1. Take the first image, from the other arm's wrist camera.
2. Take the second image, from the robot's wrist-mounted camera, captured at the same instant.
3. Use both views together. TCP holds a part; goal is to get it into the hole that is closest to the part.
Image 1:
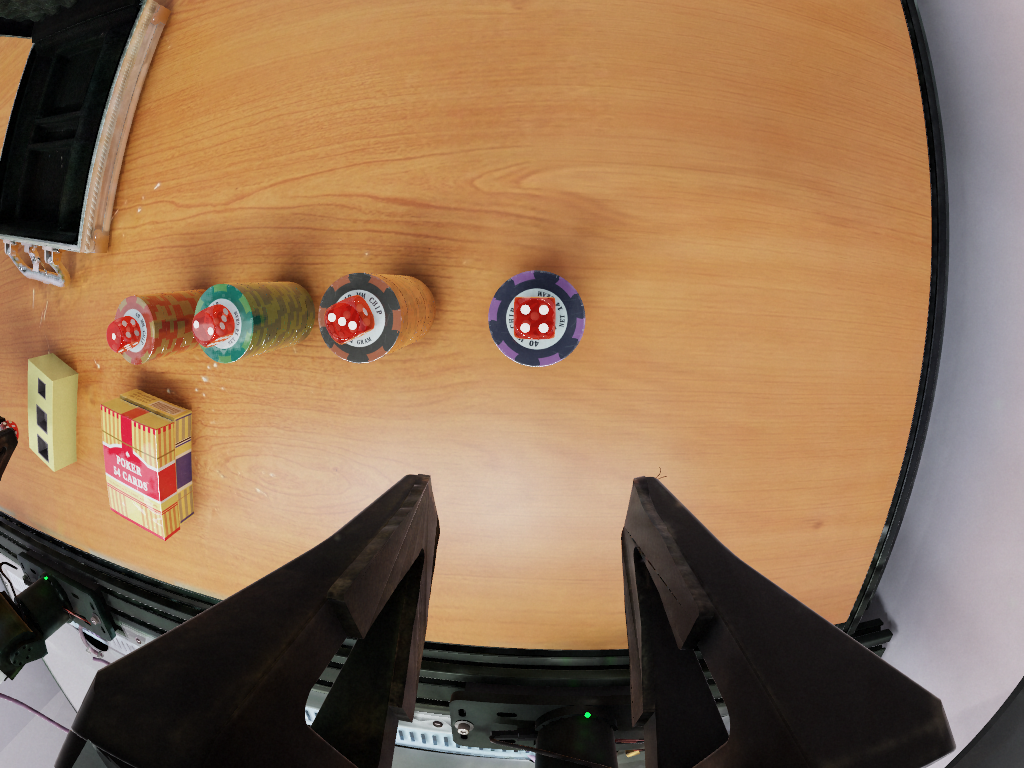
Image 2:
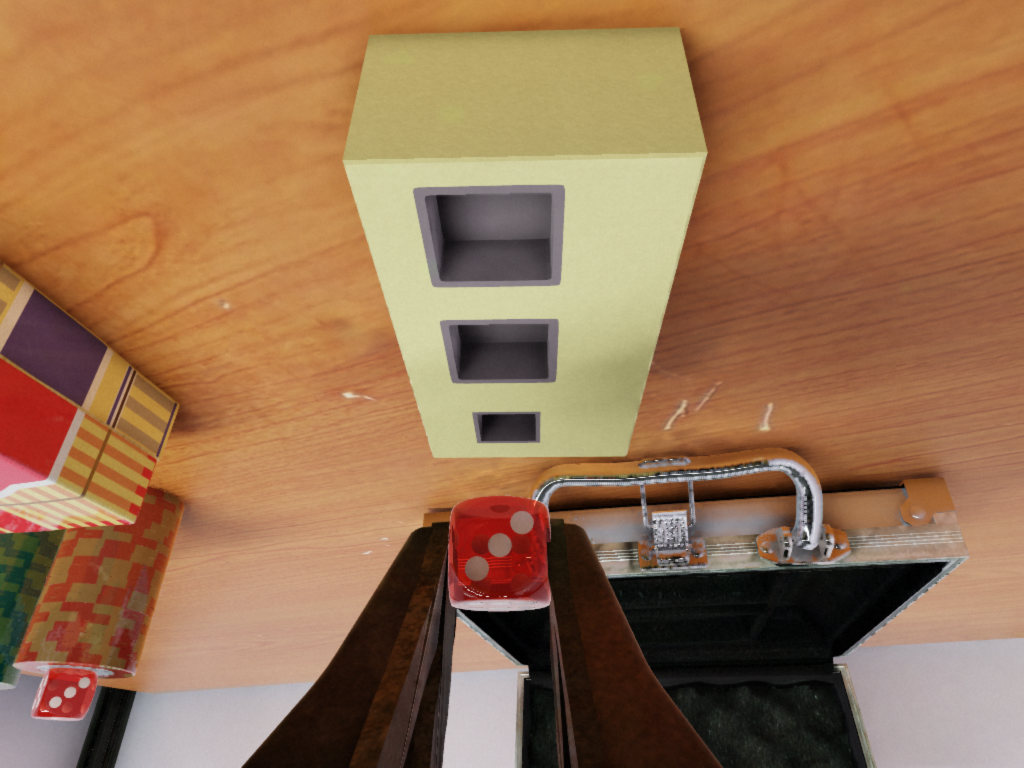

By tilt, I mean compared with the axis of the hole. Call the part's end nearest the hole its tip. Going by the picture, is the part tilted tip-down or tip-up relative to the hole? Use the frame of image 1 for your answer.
tip-down
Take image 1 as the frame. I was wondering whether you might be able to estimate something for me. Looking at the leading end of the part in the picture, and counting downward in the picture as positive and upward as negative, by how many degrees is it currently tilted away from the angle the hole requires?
+6°
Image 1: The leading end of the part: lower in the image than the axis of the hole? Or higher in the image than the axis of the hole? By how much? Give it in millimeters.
lower, 1.3 mm
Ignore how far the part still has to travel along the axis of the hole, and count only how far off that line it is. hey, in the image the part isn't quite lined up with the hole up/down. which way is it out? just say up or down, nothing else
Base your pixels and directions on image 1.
down
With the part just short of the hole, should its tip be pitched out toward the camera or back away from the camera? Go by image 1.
Out toward the camera
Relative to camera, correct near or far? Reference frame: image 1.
Near
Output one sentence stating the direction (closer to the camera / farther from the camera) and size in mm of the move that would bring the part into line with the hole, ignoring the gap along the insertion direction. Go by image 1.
Move it 1.4 mm closer to the camera.
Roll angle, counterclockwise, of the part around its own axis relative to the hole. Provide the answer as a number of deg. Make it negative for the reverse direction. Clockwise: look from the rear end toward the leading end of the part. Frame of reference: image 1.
-2
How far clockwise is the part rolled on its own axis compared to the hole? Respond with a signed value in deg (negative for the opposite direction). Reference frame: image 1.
2
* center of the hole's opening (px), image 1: (41, 419)
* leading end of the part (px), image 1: (15, 431)
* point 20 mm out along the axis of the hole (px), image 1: (25, 425)
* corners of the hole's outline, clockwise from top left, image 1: (37, 405), (46, 414), (46, 433), (37, 423)
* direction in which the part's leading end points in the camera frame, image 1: [0.02, -0.11, 0.99]
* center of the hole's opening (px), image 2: (501, 353)
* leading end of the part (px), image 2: (500, 507)
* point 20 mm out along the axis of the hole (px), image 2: (499, 444)
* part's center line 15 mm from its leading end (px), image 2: (500, 600)
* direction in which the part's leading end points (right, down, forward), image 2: [-0.01, -0.90, 0.43]
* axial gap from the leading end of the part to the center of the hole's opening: 32.8 mm
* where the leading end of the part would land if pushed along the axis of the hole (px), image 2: (503, 347)
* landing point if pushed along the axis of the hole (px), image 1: (41, 421)
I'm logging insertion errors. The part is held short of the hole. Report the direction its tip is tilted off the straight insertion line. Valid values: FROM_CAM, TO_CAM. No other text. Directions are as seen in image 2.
TO_CAM
